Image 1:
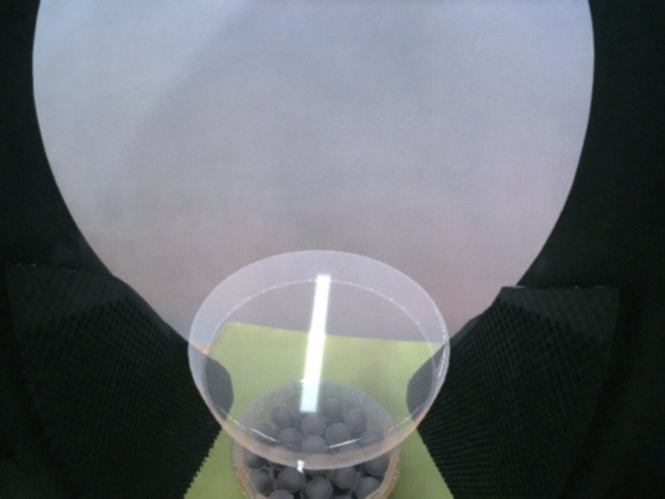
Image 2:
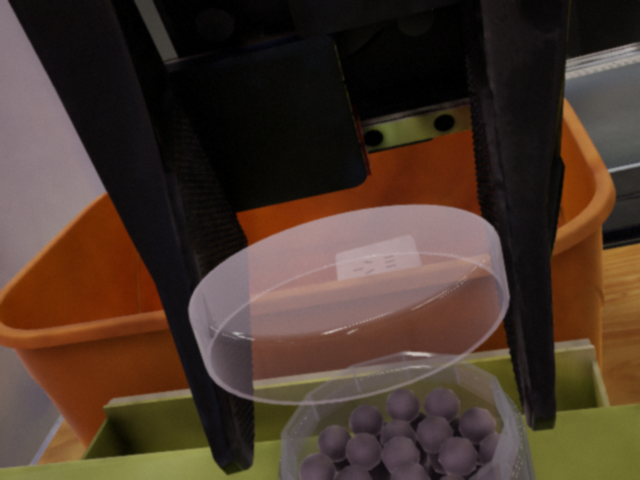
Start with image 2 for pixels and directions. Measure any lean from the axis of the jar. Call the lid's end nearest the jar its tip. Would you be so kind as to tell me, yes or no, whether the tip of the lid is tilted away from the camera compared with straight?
No
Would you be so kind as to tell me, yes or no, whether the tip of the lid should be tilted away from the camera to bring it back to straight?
Yes
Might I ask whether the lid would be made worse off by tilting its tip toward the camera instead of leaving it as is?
Yes
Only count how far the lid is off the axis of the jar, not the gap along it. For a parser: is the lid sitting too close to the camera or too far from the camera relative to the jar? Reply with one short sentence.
It is too close to the camera.
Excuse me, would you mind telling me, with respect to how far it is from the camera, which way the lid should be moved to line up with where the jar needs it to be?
Farther from the camera
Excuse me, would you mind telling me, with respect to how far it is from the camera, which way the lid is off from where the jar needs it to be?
Too near the camera
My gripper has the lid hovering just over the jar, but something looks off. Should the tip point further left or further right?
Further right.
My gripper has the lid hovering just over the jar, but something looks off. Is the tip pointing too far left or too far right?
Too far left.
